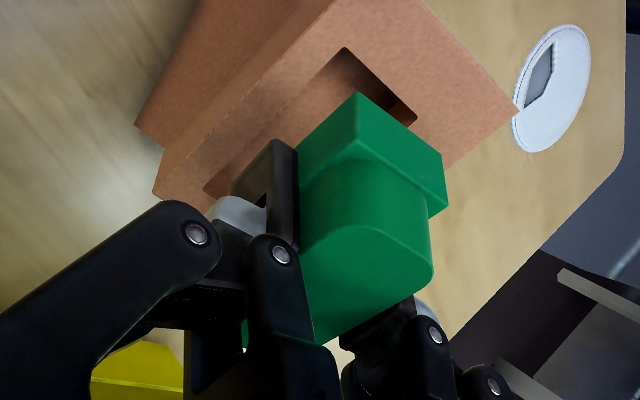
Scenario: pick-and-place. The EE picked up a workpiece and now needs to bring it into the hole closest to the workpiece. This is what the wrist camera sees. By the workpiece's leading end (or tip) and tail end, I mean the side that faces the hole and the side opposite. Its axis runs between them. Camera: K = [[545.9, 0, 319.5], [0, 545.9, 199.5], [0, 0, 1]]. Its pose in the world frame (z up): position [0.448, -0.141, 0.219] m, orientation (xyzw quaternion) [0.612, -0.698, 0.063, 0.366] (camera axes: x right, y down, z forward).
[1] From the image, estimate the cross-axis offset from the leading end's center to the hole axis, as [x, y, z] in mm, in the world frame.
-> [0.0, 2.9, -1.8]

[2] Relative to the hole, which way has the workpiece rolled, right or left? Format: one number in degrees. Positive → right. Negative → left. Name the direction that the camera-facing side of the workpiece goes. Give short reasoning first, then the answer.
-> Across its leading end, its midline runs from (279, 161) to (362, 214)
Matched to the hole, that would run from (283, 158) to (359, 216)
So it's rolled about 5° left
Answer: -5

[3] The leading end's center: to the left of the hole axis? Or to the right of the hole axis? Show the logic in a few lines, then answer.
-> Leading end at (323, 188), hole at (307, 154)
Gap along the axis ≈ 19.4 mm
Pushed straight in, it lands at (318, 154)
Its miss has a component of 10.8 px right
Scale that way ≈ 3.17 px/mm
Offset = 10.8 / 3.17 = 3.4 mm
Answer: right

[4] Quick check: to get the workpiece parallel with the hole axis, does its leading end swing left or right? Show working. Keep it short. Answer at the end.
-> Leading end at (323, 188)
30 mm back along its center line: (316, 272)
If it were straight, that would be at (333, 258)
The difference has a component of 18.9 px left
At about 4.07 px/mm, that's 18.9 / 4.07 = 4.6 mm
Its tail end leans asin(4.6 / 30) = 9° that way, so its leading end points right
Answer: left

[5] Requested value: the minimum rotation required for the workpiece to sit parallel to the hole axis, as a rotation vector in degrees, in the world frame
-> [8, 9, -4]

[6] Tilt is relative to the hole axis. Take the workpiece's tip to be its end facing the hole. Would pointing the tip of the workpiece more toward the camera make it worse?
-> Yes

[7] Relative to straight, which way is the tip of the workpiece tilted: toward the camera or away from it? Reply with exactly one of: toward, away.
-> toward

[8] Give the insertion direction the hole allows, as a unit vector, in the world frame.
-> [0.17, -0.51, -0.84]

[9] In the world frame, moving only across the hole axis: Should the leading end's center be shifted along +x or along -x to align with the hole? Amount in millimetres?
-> 0.0 mm

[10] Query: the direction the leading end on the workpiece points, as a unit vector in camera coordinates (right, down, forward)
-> [0.06, -0.71, 0.70]

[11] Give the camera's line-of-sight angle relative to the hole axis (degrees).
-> 31
